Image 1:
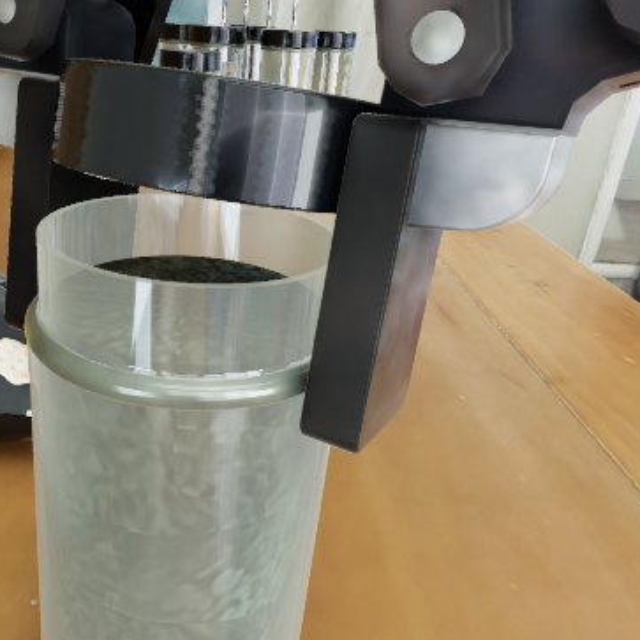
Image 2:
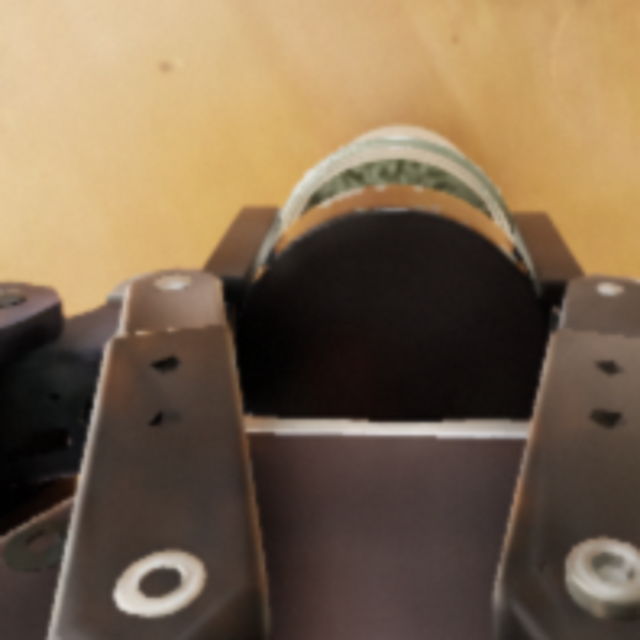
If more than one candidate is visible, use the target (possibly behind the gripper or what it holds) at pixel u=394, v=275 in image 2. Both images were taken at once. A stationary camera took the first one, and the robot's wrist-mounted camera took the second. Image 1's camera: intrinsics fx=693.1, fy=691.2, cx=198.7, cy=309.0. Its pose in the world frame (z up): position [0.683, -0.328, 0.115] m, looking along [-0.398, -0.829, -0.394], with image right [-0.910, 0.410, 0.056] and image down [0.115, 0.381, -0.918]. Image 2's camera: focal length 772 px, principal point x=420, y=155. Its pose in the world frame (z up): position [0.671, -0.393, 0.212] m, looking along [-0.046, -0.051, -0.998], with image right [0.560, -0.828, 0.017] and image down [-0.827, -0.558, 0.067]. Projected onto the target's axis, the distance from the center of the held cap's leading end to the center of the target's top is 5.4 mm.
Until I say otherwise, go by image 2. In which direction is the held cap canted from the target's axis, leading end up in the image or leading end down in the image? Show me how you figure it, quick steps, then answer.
Leading end at x=395, y=323
10 mm back along its center line: x=393, y=354
If it were straight, that would be at x=393, y=343
The difference has a component of 11.1 px down in the image
At about 6.93 px/mm, that's 11.1 / 6.93 = 1.6 mm
Its tail end leans asin(1.6 / 10) = 9° that way, so its leading end points up in the image
Answer: Up
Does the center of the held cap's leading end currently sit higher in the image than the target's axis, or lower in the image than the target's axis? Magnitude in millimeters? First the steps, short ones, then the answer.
Leading end at x=395, y=323, target at x=394, y=275
Gap along the axis ≈ 5.4 mm
Pushed straight on, it lands at x=395, y=313
Its miss has a component of 38.8 px down in the image
Scale that way ≈ 6.13 px/mm
Offset = 38.8 / 6.13 = 6.3 mm
Answer: Lower, 6.3 mm
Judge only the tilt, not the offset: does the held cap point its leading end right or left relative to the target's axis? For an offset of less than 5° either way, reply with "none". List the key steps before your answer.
Leading end at x=395, y=323
10 mm back along its center line: x=393, y=354
If it were straight, that would be at x=393, y=343
The difference has a component of 0.9 px left
At about 7.03 px/mm, that's 0.9 / 7.03 = 0.1 mm
Its tail end leans asin(0.1 / 10) = 1° that way, so its leading end points right
Answer: none
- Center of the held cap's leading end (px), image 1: x=219, y=182
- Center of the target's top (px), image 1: x=193, y=231
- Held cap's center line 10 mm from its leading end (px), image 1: x=232, y=105
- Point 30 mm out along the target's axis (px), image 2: x=390, y=329
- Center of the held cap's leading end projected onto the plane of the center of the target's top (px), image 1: x=217, y=221
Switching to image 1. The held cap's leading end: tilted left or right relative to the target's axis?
Left
